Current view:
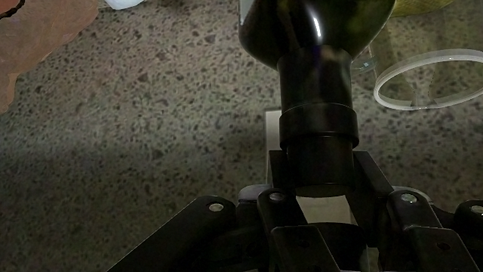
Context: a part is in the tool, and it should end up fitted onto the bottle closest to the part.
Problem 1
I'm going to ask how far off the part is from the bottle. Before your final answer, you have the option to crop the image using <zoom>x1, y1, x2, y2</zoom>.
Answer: <zoom>250, 130, 380, 260</zoom>
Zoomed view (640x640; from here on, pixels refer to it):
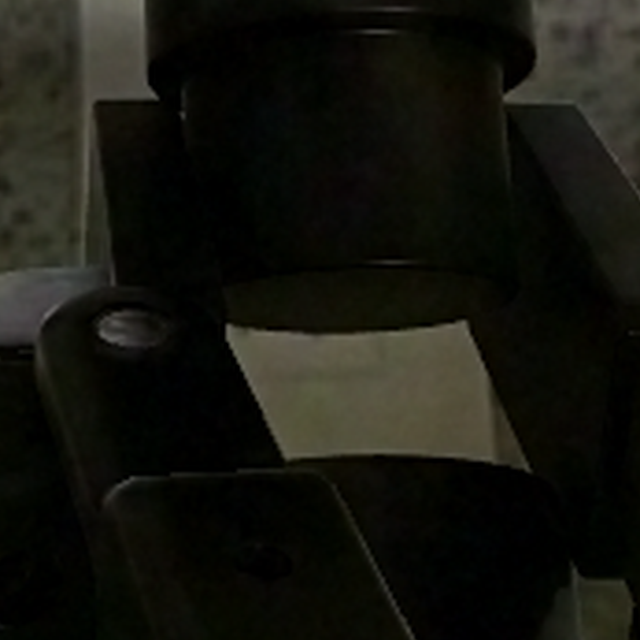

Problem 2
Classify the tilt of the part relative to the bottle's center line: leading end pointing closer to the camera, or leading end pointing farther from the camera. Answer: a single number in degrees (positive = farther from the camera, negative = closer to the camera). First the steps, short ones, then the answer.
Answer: If it were straight, the part would be seen about 83° from end-on
It's seen about 78° from end-on
Its back end leans 83 - 78 = 5° closer to the camera, so its leading end points farther from the camera
So: 5

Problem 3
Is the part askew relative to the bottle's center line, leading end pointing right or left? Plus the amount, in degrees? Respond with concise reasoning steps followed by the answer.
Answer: Leading end at [360, 498]
10 mm back along its center line: [369, 634]
If it were straight, that would be at [368, 636]
The difference has a component of 0.5 px right
At about 13.75 px/mm, that's 0.5 / 13.75 = 0.0 mm
Its back end leans asin(0.0 / 10) = 0° that way
So: 0 degrees

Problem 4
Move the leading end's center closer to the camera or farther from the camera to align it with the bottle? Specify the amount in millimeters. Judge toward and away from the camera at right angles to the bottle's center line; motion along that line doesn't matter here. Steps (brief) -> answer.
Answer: Leading end at [360, 498], bottle at [352, 304]
Gap along the axis ≈ 13.7 mm
Pushed straight on, it lands at [349, 318]
Its miss has a component of 14.5 px farther from the camera
Scale that way ≈ 2.66 px/mm
Offset = 14.5 / 2.66 = 5.5 mm
So: Closer, 5.5 mm

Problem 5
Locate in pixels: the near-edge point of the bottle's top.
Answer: [350, 267]

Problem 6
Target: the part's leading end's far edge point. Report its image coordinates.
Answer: [362, 537]

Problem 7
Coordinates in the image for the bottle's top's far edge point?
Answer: [354, 335]

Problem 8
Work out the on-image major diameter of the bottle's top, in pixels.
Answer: 333 px

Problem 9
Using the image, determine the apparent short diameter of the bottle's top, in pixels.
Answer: 69 px

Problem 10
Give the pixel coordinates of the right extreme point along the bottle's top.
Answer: [522, 297]

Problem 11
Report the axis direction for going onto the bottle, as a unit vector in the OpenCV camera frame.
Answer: [0.00, -0.94, 0.34]

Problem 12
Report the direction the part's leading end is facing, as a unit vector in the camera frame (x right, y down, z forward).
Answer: [0.02, -0.90, 0.43]
